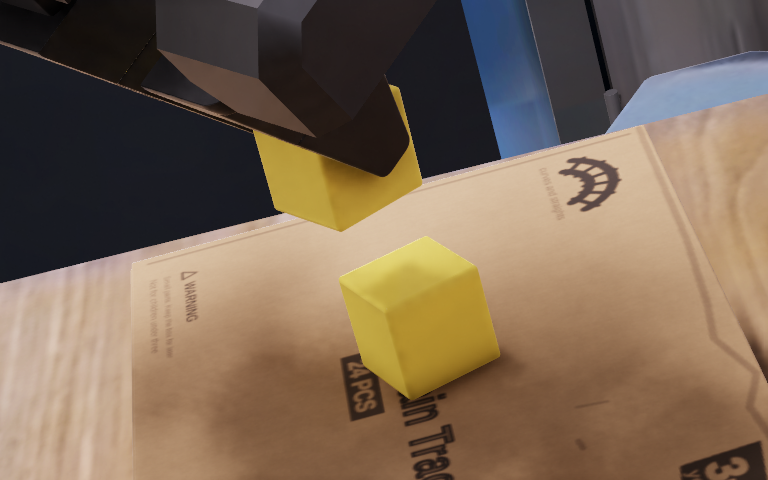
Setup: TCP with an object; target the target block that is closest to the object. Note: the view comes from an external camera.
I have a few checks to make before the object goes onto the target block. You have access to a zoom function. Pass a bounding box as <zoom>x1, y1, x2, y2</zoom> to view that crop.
<zoom>230, 50, 570, 390</zoom>
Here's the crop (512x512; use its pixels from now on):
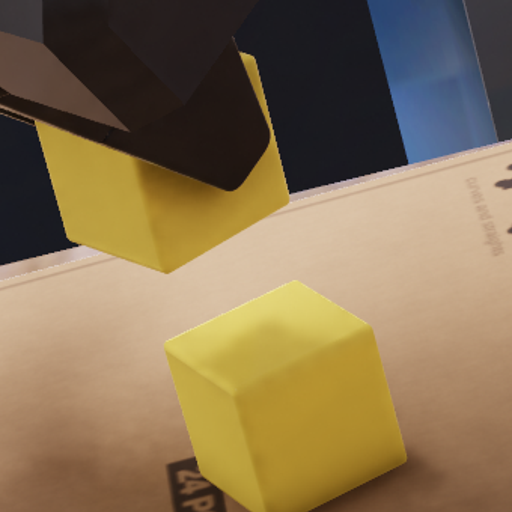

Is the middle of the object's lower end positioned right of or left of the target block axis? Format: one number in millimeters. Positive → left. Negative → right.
8

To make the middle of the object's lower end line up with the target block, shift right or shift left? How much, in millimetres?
8 mm right

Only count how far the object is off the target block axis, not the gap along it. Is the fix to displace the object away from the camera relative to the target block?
Yes

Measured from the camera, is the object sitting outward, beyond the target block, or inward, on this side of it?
Inward

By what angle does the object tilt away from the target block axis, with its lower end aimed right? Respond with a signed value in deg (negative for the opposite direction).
-1

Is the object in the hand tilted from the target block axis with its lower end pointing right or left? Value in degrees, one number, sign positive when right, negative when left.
-1

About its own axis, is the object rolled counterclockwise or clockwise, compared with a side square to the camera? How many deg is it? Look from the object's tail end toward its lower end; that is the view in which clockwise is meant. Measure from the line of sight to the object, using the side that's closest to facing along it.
33 degrees counterclockwise

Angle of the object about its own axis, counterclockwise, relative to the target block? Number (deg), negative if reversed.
12

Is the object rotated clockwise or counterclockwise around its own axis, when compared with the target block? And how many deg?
12 degrees counterclockwise
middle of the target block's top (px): [265, 333]
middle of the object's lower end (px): [179, 223]
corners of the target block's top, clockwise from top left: [158, 341], [296, 276], [374, 324], [233, 392]
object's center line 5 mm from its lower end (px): [171, 194]
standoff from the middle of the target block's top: 24 mm
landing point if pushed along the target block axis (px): [219, 361]
